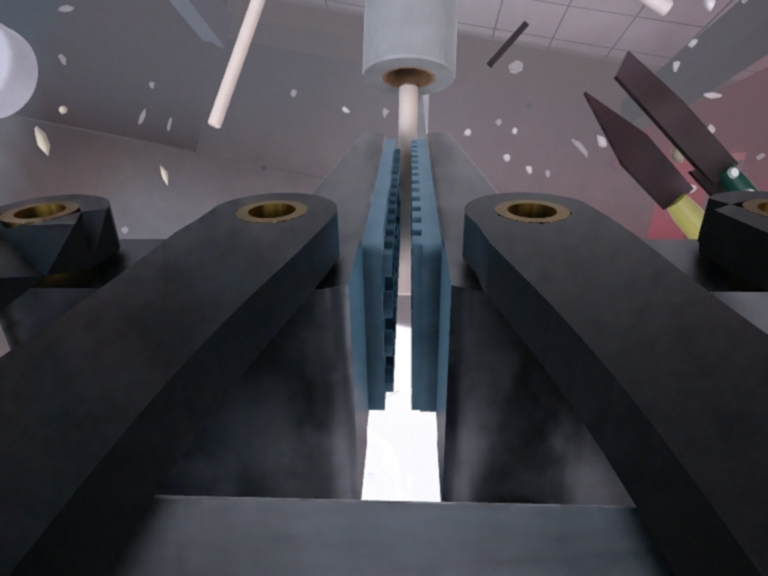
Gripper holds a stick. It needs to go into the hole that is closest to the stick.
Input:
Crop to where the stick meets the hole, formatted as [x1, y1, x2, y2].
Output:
[300, 50, 500, 250]
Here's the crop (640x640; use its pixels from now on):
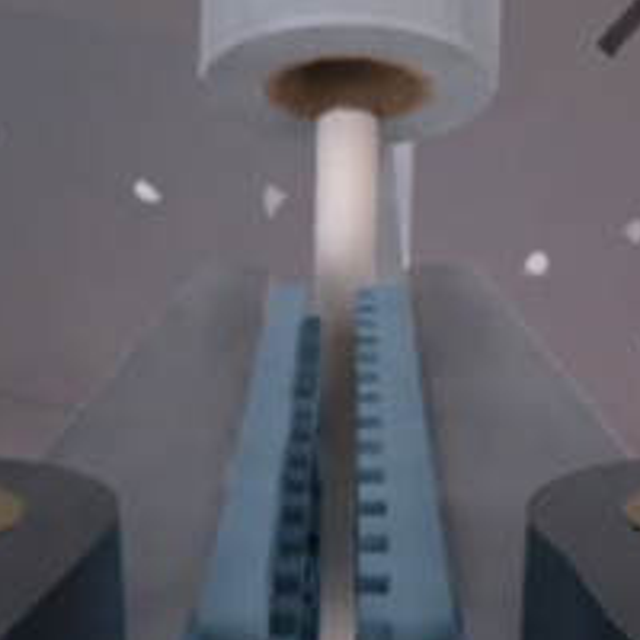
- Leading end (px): (347, 114)
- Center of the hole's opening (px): (347, 90)
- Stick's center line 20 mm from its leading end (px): (342, 406)
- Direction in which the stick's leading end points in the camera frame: [0.02, -1.00, -0.01]
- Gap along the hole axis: 0.02 cm
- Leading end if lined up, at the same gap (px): (347, 93)
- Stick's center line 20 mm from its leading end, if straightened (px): (337, 404)
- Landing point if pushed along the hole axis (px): (347, 112)

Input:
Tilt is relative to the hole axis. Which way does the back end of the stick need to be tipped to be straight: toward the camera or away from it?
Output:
The back end needs to be tipped toward the camera.

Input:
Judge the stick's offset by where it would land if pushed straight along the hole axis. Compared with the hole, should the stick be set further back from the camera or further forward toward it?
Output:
Further forward

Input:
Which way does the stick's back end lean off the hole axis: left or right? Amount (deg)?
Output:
1° right

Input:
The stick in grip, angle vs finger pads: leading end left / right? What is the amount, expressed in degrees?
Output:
1° right
